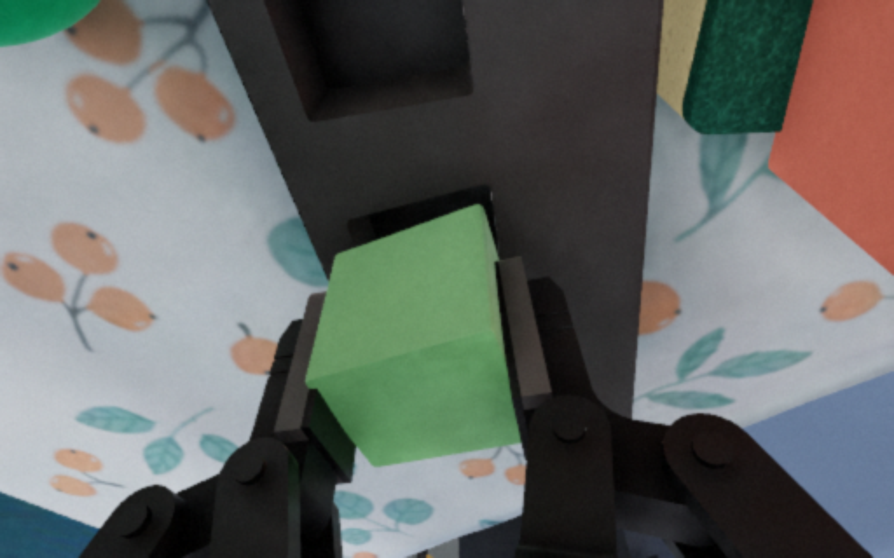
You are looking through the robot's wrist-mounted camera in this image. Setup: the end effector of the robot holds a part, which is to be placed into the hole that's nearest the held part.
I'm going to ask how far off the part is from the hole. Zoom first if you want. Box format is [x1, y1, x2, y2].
[230, 90, 600, 460]
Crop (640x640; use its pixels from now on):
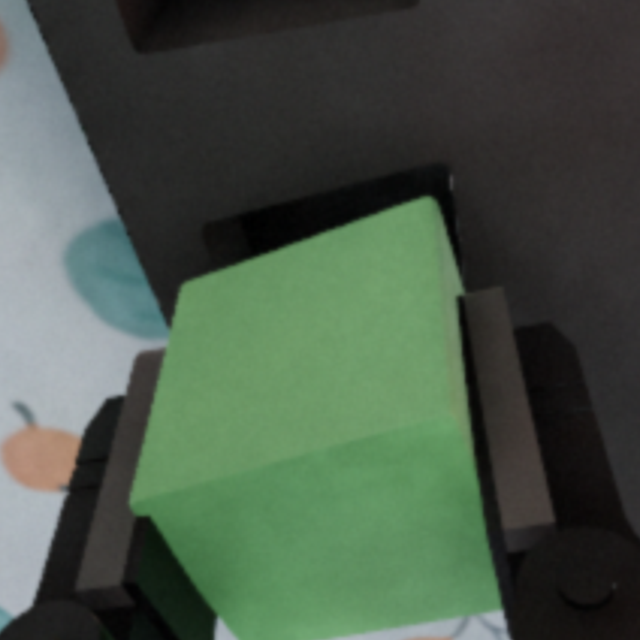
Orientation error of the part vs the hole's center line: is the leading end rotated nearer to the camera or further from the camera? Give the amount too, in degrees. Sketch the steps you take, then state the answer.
Leading end at [341, 329]
30 mm back along its center line: [340, 493]
If it were straight, that would be at [336, 486]
The difference has a component of 7.2 px further from the camera
At about 5.54 px/mm, that's 7.2 / 5.54 = 1.3 mm
Its tail end leans asin(1.3 / 30) = 2° that way, so its leading end points nearer to the camera
=> Nearer, 2 degrees
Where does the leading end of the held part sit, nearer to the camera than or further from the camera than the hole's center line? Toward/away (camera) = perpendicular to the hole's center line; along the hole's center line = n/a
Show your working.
Leading end at [341, 329], hole at [344, 289]
Gap along the axis ≈ 12.4 mm
Pushed straight in, it lands at [343, 280]
Its miss has a component of 9.0 px nearer to the camera
Scale that way ≈ 5.12 px/mm
Offset = 9.0 / 5.12 = 1.8 mm
=> Nearer
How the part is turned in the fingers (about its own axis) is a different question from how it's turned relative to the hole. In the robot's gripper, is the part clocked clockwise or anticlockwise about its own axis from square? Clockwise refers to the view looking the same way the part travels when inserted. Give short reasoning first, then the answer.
Across its leading end, its midline runs from [222, 358] to [467, 298]
Square in the fingers, that would run from [218, 350] to [469, 306]
So it's rolled about 5° anticlockwise
=> Anticlockwise
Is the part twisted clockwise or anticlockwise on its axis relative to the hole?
Anticlockwise
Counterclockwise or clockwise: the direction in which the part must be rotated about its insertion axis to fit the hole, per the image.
clockwise
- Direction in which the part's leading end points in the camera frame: [-0.02, -0.66, 0.75]
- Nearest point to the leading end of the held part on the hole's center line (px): [343, 338]
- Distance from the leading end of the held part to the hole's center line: 1.8 mm
